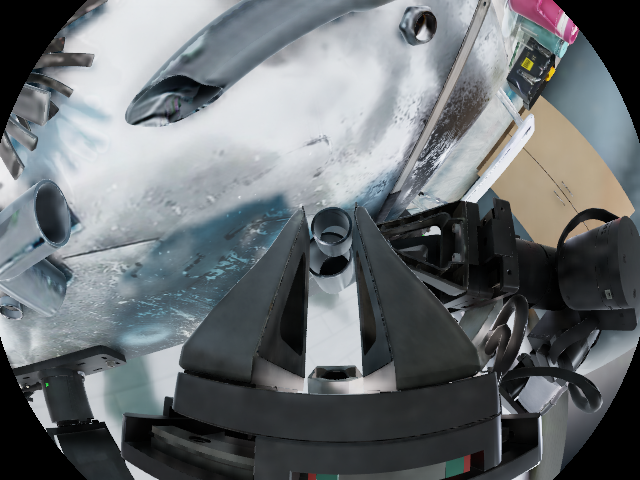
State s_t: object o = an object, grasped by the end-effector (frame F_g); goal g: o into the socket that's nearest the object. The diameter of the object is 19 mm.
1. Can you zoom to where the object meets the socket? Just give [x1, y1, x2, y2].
[290, 190, 390, 290]
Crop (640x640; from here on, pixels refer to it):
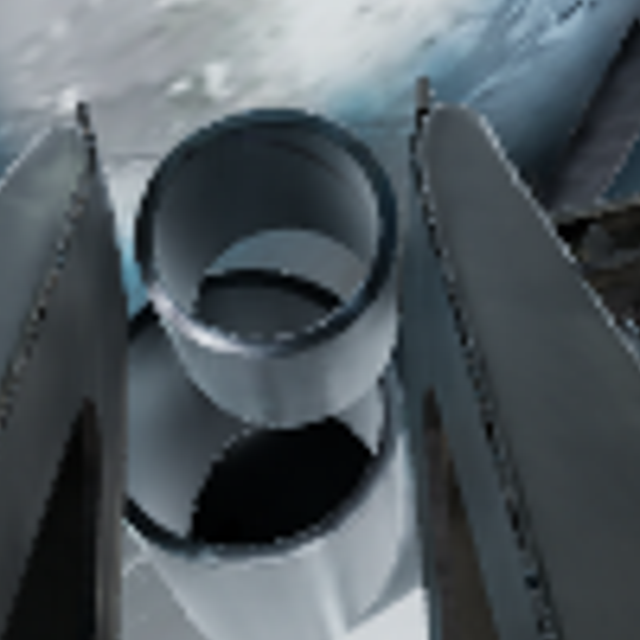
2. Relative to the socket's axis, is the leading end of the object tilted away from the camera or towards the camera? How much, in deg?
7 degrees away
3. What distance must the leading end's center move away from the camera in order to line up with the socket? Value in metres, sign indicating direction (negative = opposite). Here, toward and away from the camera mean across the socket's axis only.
-0.006
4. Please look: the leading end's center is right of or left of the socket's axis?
Right
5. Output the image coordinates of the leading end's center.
(286, 320)
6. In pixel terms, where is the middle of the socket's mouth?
(242, 411)
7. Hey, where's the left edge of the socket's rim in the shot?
(106, 444)
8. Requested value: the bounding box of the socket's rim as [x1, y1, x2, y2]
[104, 285, 381, 546]
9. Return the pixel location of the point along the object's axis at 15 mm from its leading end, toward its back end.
(273, 266)
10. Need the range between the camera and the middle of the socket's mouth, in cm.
12.8 cm
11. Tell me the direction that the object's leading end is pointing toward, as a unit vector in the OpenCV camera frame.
[0.13, 0.27, 0.95]
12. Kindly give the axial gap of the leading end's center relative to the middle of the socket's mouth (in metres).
0.003
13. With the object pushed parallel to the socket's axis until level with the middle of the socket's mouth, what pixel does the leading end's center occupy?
(289, 334)
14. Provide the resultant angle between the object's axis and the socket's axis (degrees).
7
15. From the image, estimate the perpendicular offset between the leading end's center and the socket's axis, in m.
0.008
